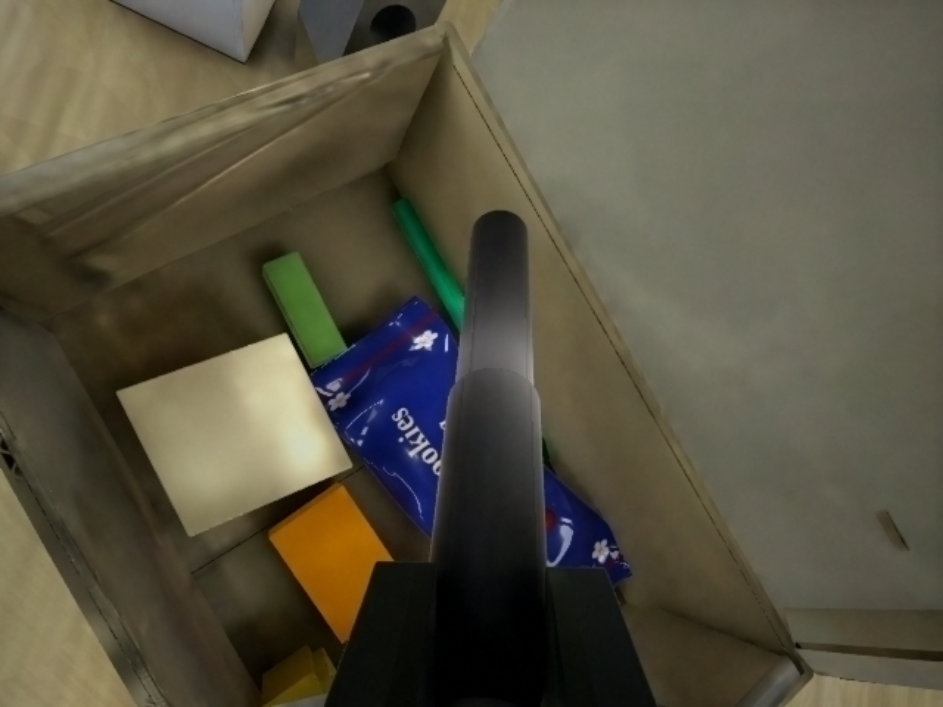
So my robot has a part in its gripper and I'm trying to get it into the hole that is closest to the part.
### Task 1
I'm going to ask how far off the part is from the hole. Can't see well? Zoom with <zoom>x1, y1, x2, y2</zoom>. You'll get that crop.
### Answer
<zoom>260, 0, 830, 570</zoom>
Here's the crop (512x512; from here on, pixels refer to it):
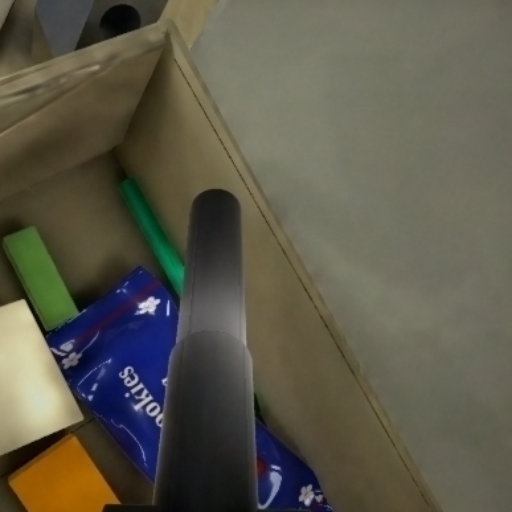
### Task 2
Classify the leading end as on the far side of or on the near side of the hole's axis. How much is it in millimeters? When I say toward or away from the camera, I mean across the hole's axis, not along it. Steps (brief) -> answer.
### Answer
Leading end at (215, 210), hole at (120, 24)
Gap along the axis ≈ 100.2 mm
Pushed straight in, it lands at (115, 3)
Its miss has a component of 21.0 px to the near side
Scale that way ≈ 2.41 px/mm
Offset = 21.0 / 2.41 = 8.7 mm
Answer: near side, 8.7 mm
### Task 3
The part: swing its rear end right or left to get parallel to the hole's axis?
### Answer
right
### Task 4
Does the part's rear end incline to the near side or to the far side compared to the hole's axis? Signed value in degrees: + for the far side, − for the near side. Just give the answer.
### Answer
-31
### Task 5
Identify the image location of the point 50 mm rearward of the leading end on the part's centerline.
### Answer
(212, 318)
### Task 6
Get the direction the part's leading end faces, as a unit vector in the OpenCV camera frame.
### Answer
[0.05, -0.63, 0.78]
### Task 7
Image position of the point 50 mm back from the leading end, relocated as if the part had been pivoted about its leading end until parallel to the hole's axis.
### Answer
(287, 358)
